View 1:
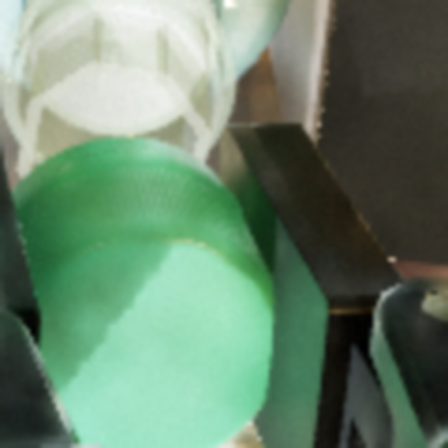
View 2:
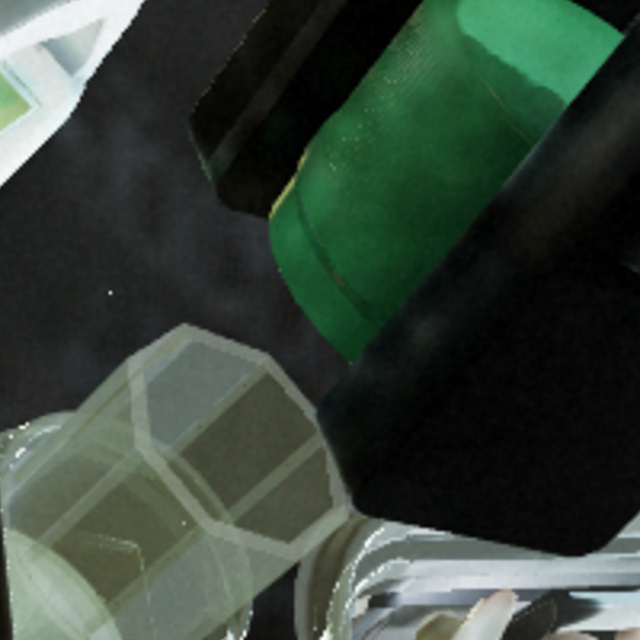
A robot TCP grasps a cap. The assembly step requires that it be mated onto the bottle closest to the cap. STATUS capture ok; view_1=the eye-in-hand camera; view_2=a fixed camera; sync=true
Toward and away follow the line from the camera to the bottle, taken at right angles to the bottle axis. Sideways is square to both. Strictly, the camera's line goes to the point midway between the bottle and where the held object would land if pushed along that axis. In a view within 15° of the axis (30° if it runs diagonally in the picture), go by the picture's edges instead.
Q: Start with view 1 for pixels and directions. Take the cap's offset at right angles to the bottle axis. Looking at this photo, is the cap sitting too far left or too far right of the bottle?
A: It's sitting too far right.
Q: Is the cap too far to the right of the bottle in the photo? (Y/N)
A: Y
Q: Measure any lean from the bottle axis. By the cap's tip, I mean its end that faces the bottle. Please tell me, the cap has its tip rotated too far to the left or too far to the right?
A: Too far to the left.
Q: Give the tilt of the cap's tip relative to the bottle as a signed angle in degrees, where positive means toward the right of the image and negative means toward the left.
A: -9°
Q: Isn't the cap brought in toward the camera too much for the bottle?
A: No
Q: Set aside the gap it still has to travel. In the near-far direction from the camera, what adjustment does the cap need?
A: Move it nearer the camera.
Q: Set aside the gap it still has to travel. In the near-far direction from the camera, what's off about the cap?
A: It's too far from the camera.
